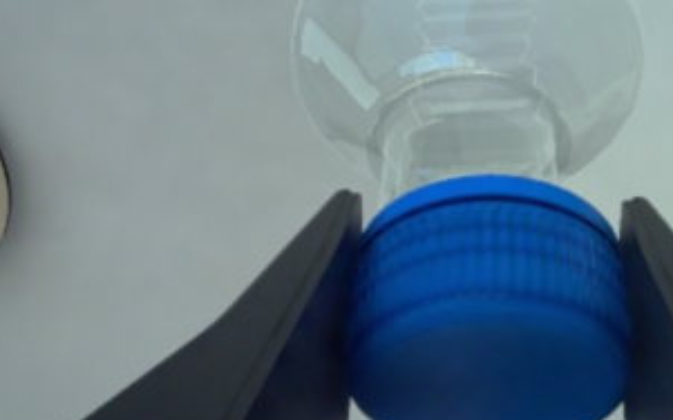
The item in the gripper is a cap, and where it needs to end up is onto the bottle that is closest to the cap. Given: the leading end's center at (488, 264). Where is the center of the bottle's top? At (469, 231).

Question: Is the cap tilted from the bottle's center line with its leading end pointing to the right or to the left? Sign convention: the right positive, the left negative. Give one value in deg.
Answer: 0
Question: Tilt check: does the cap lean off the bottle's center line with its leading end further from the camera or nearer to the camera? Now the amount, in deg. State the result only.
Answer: Nearer, 3°
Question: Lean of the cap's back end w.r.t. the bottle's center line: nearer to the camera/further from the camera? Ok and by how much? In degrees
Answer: Further, 3°
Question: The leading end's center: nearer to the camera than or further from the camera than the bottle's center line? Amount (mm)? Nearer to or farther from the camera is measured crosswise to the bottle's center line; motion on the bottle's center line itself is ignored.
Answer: Nearer, 9 mm
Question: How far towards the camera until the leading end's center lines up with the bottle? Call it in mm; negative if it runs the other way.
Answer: -9
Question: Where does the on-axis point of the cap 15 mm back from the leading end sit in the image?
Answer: (490, 378)
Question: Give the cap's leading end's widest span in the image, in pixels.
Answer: 264 px
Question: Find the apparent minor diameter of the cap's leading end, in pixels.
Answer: 163 px
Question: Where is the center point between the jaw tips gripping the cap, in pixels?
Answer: (498, 240)
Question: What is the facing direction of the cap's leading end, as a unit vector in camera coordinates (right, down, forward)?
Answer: [-0.02, -0.65, 0.76]
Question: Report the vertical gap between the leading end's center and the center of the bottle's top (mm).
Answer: 14 mm
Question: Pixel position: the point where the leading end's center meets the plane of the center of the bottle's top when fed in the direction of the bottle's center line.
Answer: (486, 184)
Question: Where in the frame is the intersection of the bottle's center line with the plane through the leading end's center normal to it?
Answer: (469, 311)
